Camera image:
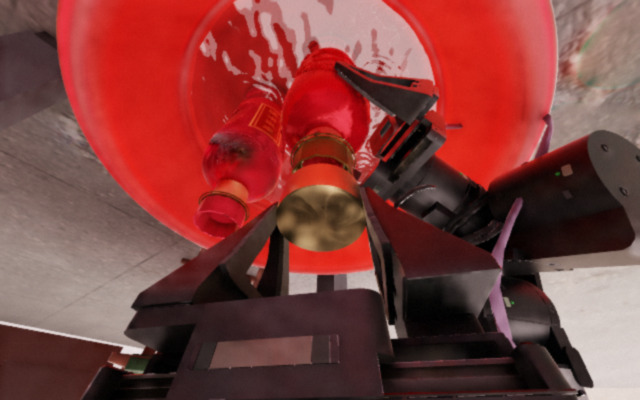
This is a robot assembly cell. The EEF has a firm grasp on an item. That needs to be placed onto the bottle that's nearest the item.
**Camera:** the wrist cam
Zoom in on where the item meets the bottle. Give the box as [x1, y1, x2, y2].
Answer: [260, 120, 420, 280]
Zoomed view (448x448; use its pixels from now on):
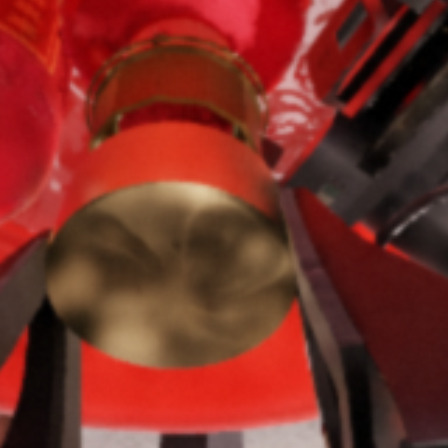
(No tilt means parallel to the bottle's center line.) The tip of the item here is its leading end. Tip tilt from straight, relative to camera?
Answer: 9.0° away from the camera.
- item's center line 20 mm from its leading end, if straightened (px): (170, 291)
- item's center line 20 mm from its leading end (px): (171, 280)
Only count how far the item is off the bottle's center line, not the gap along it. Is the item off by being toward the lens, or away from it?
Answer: Toward the lens, 2.0 mm.
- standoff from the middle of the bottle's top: 18.4 mm
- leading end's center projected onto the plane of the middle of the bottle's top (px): (176, 162)
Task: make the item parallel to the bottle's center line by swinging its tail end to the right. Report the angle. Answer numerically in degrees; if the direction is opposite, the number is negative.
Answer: -0.1
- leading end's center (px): (173, 217)
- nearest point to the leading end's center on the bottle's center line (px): (170, 224)
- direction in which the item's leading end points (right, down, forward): [0.03, -0.61, 0.79]
